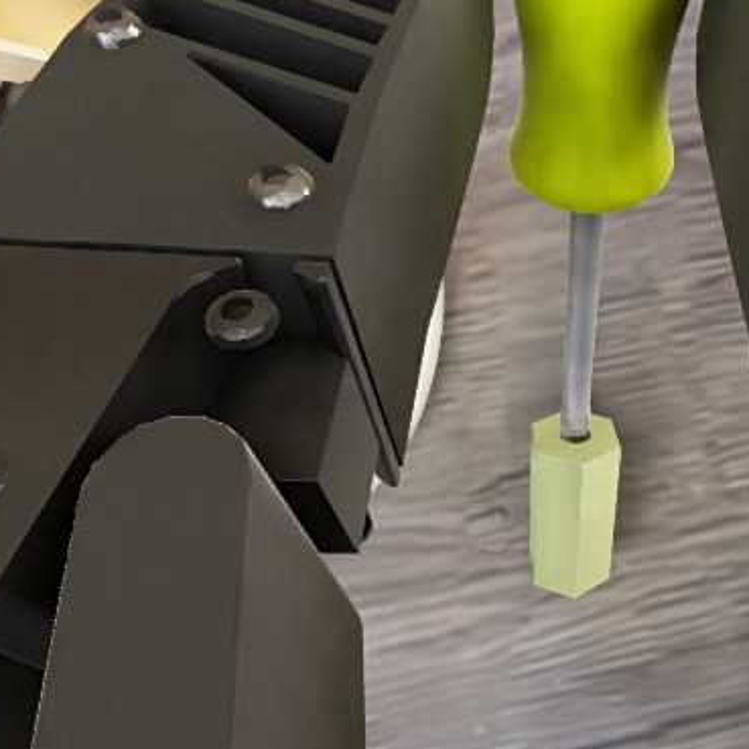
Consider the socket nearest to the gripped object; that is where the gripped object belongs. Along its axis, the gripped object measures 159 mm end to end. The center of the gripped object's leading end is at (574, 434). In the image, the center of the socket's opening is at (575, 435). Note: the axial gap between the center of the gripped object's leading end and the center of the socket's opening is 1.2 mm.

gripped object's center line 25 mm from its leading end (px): (578, 363)
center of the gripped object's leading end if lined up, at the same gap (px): (575, 430)
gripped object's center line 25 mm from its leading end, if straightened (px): (578, 337)
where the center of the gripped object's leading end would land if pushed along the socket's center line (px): (573, 439)

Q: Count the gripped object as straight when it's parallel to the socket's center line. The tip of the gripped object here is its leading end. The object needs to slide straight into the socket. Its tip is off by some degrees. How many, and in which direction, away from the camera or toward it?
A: 19.1 degrees, away from the camera.

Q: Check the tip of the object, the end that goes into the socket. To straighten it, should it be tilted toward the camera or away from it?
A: Toward the camera

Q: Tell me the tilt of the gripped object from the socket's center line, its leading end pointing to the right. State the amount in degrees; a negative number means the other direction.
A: -0.6

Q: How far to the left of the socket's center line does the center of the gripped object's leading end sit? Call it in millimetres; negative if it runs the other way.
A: 0.3

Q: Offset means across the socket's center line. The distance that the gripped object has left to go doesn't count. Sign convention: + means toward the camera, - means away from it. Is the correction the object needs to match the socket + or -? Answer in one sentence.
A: The correction is -.

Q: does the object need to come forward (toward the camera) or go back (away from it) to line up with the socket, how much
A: back, 1.6 mm
